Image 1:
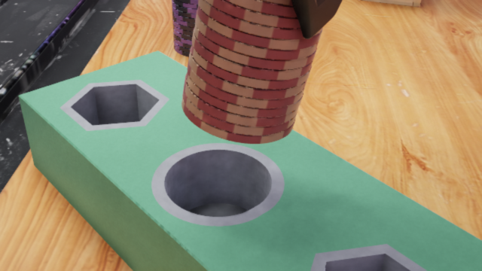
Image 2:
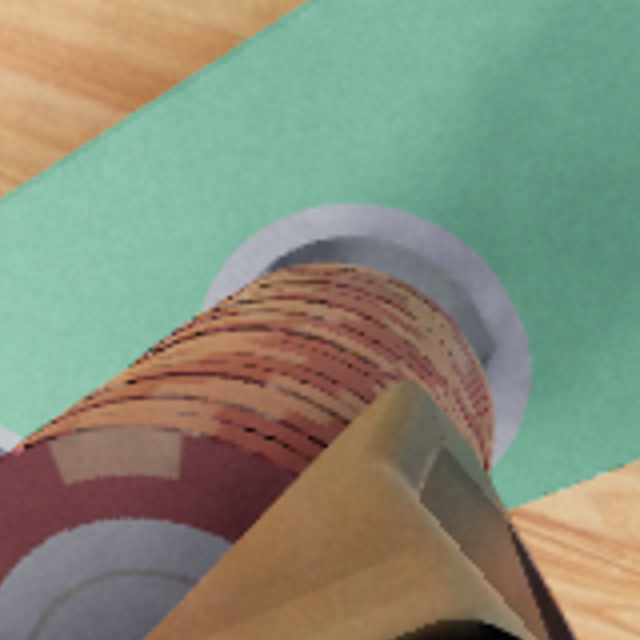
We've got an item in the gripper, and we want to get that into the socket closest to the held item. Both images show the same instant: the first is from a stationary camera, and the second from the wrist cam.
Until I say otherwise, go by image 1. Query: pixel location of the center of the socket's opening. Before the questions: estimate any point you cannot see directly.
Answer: [218, 180]
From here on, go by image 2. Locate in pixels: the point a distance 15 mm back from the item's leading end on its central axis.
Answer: [306, 462]
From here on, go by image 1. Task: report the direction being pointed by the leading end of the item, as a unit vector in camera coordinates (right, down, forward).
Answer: [-0.20, 0.83, 0.53]
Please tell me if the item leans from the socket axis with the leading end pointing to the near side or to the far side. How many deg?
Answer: near side, 1 deg
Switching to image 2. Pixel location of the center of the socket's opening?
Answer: [358, 368]
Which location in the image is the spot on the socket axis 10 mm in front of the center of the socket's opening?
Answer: [346, 397]
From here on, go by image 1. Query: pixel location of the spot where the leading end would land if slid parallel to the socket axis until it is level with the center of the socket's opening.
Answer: [236, 181]
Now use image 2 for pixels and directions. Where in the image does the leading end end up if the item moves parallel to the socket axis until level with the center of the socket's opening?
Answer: [371, 328]
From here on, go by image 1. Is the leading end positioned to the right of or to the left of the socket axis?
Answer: right
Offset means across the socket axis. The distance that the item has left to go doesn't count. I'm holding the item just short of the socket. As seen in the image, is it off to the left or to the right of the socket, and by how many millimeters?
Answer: To the right, 6.8 mm
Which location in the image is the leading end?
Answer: [238, 111]
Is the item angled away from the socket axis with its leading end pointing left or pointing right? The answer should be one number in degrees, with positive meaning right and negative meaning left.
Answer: -10
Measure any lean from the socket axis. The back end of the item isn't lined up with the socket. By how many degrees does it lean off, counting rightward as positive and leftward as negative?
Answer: +10°
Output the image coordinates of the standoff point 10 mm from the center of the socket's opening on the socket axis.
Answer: [218, 159]
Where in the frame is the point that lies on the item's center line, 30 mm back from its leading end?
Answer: [256, 31]
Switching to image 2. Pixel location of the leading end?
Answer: [330, 423]
